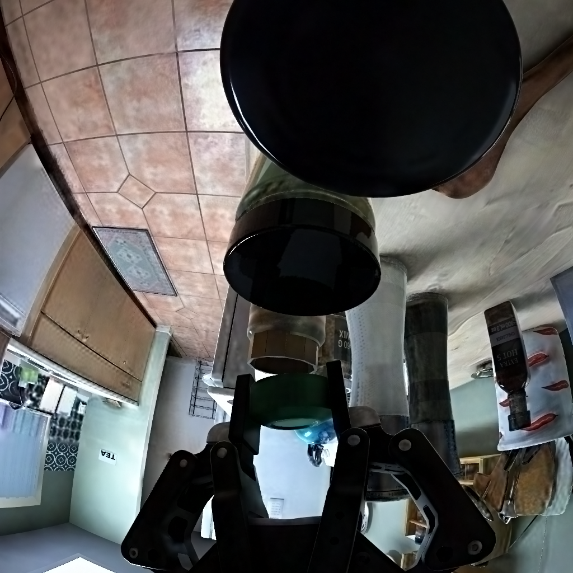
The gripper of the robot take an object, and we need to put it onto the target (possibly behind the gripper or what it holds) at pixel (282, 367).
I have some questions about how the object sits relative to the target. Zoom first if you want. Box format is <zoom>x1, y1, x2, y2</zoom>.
<zoom>220, 310, 370, 460</zoom>
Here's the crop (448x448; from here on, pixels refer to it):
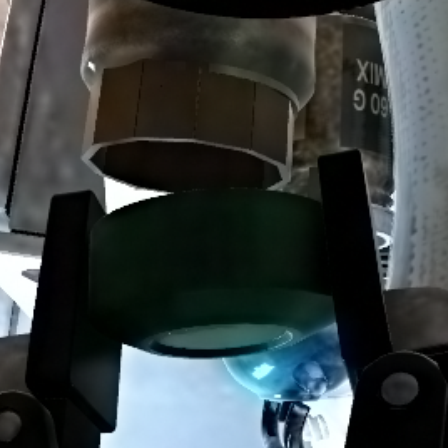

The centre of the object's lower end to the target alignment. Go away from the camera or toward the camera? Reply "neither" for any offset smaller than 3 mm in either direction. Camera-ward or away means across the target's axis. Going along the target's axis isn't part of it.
neither

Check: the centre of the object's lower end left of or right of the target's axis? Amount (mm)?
Right, 5.6 mm

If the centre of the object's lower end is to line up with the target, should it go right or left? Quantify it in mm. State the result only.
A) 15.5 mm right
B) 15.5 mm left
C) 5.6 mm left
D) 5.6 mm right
C

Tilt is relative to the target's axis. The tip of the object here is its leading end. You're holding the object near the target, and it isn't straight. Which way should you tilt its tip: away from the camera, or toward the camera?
toward

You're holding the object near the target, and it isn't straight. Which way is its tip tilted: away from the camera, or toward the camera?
away

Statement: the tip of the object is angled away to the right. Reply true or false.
false

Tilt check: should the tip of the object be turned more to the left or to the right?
right

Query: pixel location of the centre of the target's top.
(185, 170)

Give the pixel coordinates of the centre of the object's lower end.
(214, 234)

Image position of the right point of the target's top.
(290, 179)

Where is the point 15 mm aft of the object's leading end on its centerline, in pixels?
(219, 321)

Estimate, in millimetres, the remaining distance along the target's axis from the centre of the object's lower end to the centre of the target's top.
10.2 mm

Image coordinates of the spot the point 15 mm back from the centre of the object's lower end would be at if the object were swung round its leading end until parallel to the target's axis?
(206, 323)

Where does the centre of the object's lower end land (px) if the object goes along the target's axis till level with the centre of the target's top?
(219, 175)

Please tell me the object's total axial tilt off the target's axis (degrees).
11°
